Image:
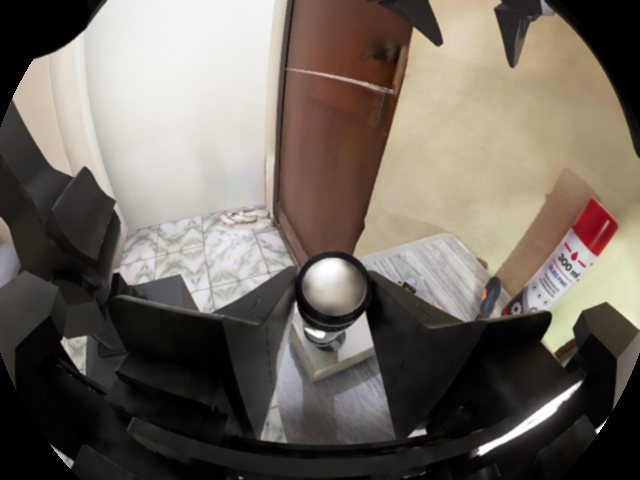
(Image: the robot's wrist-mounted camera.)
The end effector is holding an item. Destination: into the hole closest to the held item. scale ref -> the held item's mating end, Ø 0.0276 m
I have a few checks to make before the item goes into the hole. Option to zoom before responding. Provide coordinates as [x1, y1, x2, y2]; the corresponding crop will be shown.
[220, 200, 400, 380]
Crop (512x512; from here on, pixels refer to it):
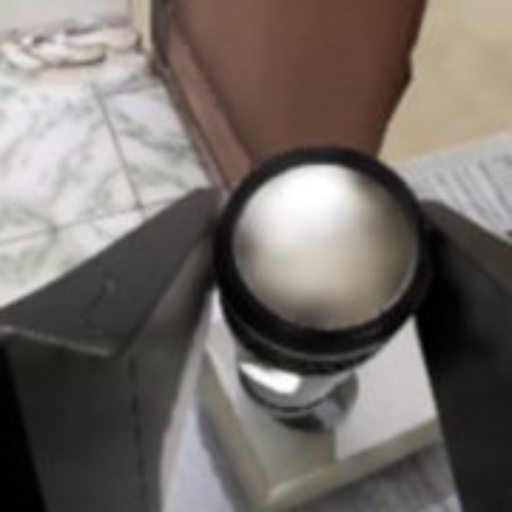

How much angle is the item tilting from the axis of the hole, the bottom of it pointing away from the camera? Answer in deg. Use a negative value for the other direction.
+16

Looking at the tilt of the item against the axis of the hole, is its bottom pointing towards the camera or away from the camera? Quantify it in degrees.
Away, 16°
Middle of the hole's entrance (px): (307, 384)
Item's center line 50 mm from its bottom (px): (299, 329)
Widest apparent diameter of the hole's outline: 103 px
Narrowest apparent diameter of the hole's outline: 91 px
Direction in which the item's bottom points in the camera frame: [-0.05, 0.53, 0.85]
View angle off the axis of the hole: 26°
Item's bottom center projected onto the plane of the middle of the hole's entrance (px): (285, 376)
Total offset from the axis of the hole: 6.8 mm
